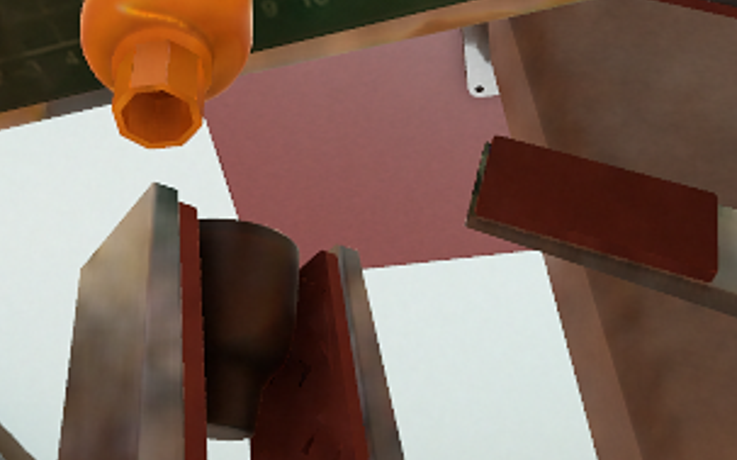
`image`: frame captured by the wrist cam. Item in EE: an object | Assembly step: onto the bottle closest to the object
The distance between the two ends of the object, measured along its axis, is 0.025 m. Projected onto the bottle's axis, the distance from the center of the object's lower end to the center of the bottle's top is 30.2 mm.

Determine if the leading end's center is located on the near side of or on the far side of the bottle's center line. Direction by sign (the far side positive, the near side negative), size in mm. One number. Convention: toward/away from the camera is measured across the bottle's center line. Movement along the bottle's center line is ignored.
-5
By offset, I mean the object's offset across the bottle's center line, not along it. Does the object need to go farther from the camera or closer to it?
Farther from the camera, by 5 mm.
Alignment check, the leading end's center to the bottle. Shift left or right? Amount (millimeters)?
12 mm left
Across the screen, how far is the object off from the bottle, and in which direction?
12 mm to the right
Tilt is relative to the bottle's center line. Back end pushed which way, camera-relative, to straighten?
Toward the camera.
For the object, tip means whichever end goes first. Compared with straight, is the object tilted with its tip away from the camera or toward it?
It's tilted with its tip toward the camera.
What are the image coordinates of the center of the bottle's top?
[156, 117]
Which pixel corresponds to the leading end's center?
[228, 245]
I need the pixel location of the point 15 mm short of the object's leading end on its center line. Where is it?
[218, 354]
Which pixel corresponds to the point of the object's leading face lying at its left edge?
[157, 237]
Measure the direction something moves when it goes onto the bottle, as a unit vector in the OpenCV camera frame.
[0.07, -0.67, 0.74]
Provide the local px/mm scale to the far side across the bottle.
4.5
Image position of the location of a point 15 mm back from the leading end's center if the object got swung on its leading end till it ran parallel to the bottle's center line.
[225, 338]
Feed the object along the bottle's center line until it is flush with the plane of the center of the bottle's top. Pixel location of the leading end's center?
[232, 97]
